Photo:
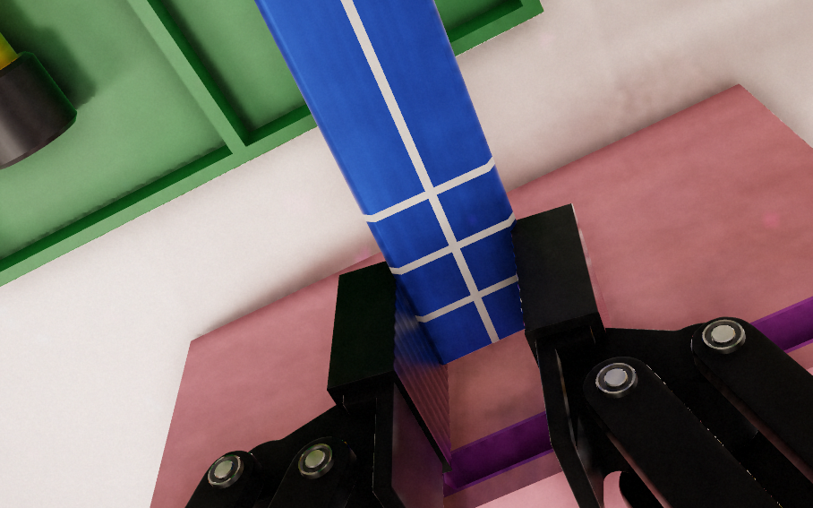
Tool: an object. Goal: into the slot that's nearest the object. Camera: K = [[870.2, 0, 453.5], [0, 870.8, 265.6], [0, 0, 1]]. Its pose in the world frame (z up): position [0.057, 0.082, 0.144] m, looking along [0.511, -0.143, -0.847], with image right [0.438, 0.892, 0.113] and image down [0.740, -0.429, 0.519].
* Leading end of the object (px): (494, 338)
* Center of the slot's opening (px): (509, 447)
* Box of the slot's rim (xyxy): [443, 407, 577, 489]
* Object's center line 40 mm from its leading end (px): (376, 70)
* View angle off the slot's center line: 47°
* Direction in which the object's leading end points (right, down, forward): [0.33, 0.74, 0.59]
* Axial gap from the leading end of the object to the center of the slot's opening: 10.0 mm
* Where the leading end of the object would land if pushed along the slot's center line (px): (523, 390)

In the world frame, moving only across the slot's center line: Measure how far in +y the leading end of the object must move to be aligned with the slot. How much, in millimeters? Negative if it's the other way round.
-3.8

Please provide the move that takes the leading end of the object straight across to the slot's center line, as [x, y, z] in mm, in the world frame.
[-0.1, -3.8, 9.1]

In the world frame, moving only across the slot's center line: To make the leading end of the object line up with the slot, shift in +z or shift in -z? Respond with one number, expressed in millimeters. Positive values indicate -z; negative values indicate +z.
-9.1

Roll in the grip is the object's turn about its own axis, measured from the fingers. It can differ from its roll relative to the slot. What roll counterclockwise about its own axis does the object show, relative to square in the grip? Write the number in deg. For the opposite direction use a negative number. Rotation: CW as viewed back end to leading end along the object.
13

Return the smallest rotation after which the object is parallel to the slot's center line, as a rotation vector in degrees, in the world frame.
[0, -4, 5]

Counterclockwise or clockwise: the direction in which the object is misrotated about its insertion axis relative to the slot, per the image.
counterclockwise

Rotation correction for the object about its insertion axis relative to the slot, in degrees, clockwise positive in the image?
+6

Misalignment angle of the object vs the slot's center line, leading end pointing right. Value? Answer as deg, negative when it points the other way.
-4

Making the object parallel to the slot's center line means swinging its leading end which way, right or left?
Right

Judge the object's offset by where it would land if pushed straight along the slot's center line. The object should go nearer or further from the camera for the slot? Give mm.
Nearer, 8.2 mm.

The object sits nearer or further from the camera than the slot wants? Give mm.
Further, 8.2 mm.

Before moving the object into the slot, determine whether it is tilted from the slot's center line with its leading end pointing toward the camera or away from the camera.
Away

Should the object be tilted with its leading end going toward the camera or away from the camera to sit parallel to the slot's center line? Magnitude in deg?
Toward, 5°

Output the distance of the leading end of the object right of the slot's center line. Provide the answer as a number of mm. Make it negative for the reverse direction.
5.4

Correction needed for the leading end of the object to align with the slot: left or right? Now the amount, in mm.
Left, 5.4 mm

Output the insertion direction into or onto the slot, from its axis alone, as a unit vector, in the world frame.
[1.00, -0.02, 0.00]
